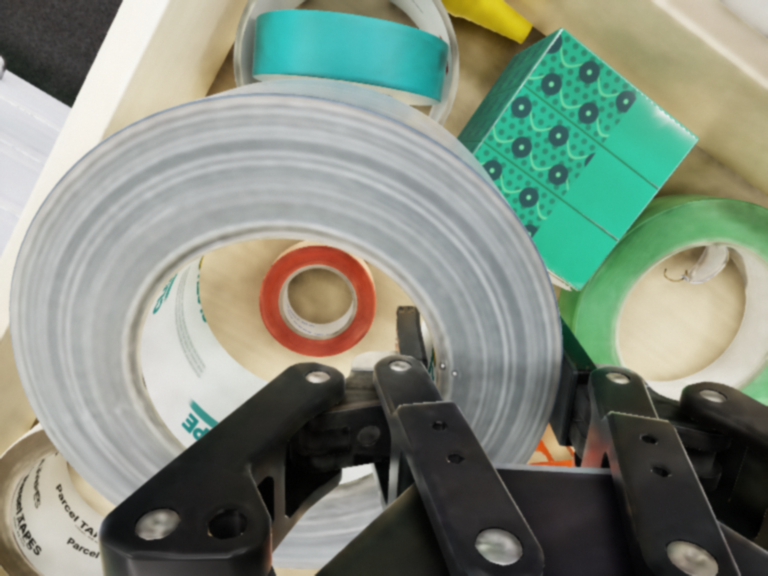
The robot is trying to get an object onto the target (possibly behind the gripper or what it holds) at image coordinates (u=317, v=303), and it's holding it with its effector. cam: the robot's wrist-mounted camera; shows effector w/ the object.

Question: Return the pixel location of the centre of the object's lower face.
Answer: [312, 298]

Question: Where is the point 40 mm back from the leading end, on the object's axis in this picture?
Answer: [293, 361]

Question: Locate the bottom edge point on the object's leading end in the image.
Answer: [322, 461]

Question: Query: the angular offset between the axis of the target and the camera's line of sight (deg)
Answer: 17°

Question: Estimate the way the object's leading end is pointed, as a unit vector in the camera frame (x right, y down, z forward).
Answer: [0.02, -0.41, 0.91]

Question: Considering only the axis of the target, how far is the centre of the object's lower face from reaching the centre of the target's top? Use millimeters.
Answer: 65 mm

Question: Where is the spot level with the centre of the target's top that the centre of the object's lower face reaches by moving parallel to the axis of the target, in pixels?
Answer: [325, 258]

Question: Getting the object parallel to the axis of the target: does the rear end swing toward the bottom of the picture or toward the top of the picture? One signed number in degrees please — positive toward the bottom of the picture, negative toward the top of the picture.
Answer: -9

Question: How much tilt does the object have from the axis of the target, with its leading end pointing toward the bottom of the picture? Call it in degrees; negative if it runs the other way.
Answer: -9

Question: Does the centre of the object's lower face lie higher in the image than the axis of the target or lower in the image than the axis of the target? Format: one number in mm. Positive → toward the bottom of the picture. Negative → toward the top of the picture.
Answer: -21

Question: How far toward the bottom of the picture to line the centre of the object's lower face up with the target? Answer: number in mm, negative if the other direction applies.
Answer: 21

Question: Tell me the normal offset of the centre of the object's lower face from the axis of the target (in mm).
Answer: 21 mm
